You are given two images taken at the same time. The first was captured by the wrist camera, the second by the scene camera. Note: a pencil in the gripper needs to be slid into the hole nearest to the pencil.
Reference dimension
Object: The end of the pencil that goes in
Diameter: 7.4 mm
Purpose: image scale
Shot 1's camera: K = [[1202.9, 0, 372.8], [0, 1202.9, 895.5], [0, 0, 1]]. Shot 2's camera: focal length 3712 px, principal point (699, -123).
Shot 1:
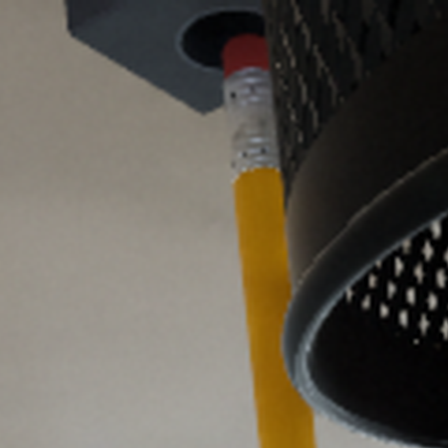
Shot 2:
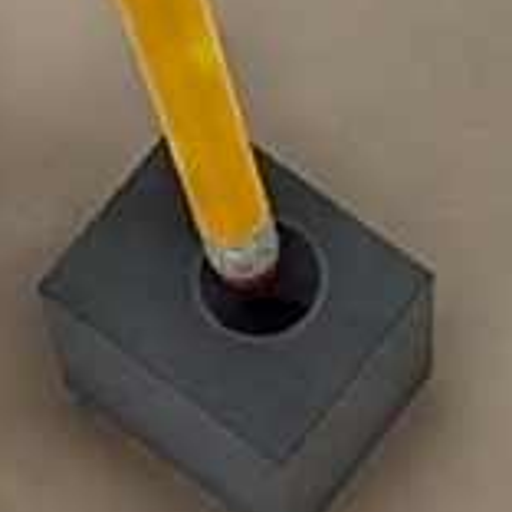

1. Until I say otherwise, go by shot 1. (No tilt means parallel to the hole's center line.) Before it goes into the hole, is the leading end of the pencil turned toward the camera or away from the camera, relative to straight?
away

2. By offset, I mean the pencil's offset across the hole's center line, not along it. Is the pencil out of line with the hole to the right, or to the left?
right

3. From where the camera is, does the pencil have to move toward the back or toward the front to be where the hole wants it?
back
